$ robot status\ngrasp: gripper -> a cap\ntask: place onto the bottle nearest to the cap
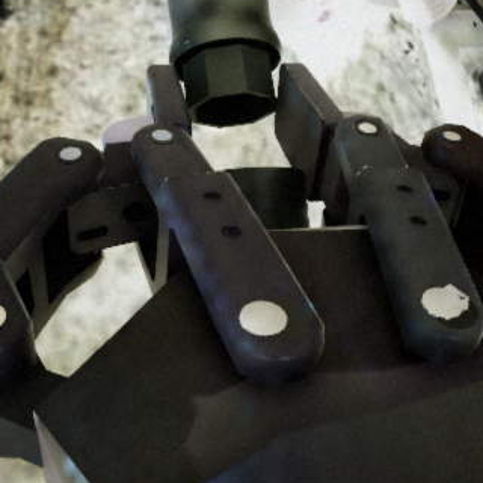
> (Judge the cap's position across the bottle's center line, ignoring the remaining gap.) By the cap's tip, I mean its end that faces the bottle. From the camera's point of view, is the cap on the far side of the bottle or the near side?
The near side
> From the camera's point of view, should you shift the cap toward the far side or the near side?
The far side
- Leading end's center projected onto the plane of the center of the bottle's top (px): [231, 92]
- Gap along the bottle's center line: 22.8 mm
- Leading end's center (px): [241, 178]
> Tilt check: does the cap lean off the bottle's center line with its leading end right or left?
Right
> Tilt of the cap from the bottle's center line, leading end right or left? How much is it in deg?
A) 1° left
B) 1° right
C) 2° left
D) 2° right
D
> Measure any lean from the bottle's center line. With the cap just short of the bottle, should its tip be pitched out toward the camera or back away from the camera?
Back away from the camera
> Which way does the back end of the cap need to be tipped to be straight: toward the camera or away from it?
The back end needs to be tipped toward the camera.
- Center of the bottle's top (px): [232, 110]
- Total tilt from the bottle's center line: 8°
